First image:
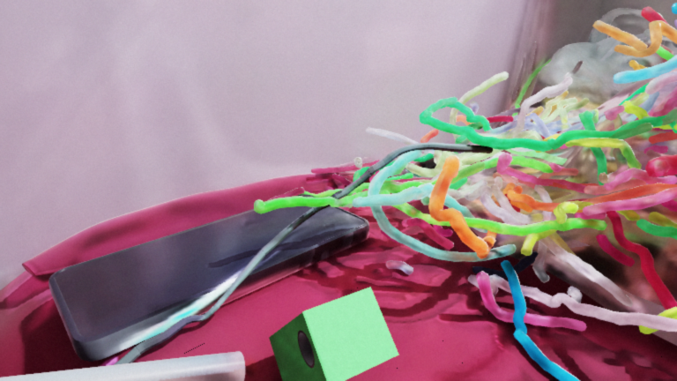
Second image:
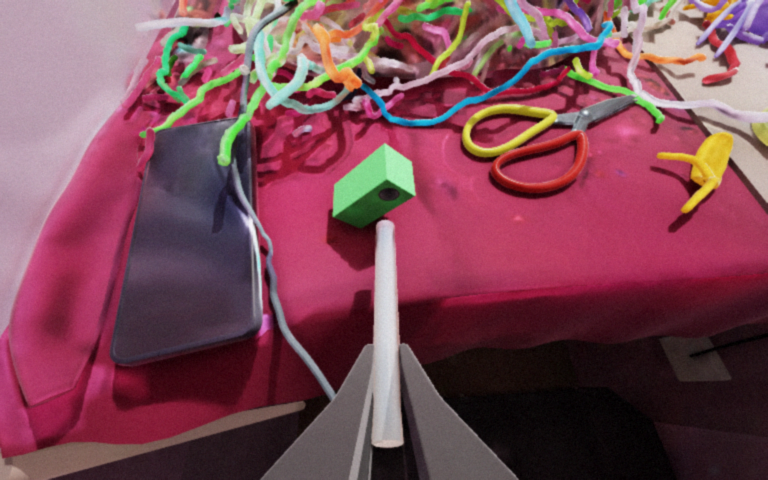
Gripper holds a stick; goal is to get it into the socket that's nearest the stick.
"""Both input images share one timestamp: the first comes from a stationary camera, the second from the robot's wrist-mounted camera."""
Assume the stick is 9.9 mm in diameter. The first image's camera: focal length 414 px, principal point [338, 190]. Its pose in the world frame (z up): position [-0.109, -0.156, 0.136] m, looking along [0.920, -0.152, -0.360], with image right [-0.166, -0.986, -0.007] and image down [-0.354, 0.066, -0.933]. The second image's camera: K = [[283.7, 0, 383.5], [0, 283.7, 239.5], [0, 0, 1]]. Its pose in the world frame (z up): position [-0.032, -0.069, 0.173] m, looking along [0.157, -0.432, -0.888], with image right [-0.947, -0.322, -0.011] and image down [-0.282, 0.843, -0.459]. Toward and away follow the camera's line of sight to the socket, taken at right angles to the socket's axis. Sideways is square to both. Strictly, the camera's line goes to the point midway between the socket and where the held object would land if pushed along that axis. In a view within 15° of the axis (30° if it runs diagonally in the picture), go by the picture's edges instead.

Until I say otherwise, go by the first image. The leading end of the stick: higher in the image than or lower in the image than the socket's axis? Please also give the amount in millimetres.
higher, 2.1 mm

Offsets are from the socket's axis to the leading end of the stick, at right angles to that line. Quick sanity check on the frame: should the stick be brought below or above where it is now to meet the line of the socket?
Below

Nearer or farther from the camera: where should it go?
nearer

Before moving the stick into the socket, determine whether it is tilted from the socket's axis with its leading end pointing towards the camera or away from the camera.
away

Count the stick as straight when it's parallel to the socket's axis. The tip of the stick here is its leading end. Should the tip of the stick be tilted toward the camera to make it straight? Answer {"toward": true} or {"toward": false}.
{"toward": true}
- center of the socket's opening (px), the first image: [305, 348]
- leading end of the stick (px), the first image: [239, 368]
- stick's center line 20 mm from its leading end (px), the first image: [171, 377]
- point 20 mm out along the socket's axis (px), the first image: [246, 373]
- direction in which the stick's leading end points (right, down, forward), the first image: [0.84, 0.10, 0.53]
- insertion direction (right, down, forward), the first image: [0.86, -0.19, 0.47]
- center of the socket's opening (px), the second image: [389, 194]
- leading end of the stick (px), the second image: [385, 226]
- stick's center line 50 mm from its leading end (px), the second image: [386, 307]
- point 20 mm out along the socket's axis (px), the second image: [390, 224]
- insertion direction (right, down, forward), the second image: [-0.04, -0.89, 0.46]
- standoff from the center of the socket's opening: 21.3 mm
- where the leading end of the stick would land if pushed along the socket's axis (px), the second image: [383, 194]
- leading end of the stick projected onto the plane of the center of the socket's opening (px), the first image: [301, 343]

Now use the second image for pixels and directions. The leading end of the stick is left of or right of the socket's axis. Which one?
left

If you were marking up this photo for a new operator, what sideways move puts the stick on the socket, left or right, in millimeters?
Right, 3.1 mm
